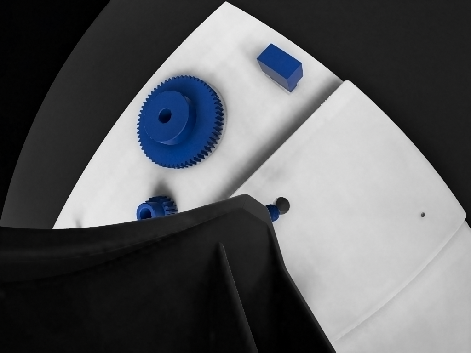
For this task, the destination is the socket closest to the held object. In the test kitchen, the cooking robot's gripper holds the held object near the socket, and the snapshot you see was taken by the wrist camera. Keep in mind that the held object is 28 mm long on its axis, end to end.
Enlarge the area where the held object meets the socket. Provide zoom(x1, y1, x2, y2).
zoom(230, 160, 330, 260)
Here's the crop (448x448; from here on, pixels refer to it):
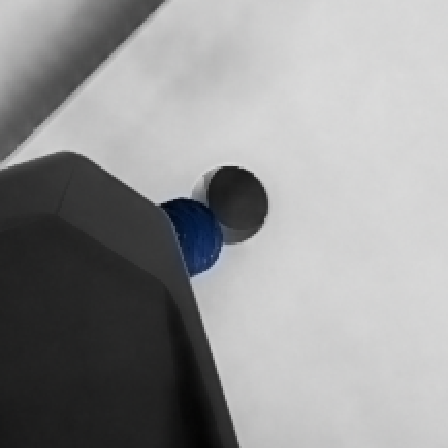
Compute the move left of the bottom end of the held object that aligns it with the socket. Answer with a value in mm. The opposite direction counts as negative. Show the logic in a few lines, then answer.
Leading end at (186, 236), socket at (228, 204)
Gap along the axis ≈ 15.0 mm
Pushed straight in, it lands at (205, 222)
Its miss has a component of 22.8 px left
Scale that way ≈ 8.53 px/mm
Offset = 22.8 / 8.53 = 2.7 mm
So: -2.7
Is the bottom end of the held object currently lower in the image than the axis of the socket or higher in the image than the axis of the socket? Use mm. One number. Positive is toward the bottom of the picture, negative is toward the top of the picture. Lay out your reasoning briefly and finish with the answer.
Leading end at (186, 236), socket at (228, 204)
Gap along the axis ≈ 15.0 mm
Pushed straight in, it lands at (205, 222)
Its miss has a component of 18.0 px toward the bottom of the picture
Scale that way ≈ 8.54 px/mm
Offset = 18.0 / 8.54 = 2.1 mm
So: 2.1
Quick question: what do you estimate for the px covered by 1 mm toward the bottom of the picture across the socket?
8.6
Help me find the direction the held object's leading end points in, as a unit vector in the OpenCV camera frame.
[0.51, -0.02, 0.86]
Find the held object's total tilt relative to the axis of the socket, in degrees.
14 degrees
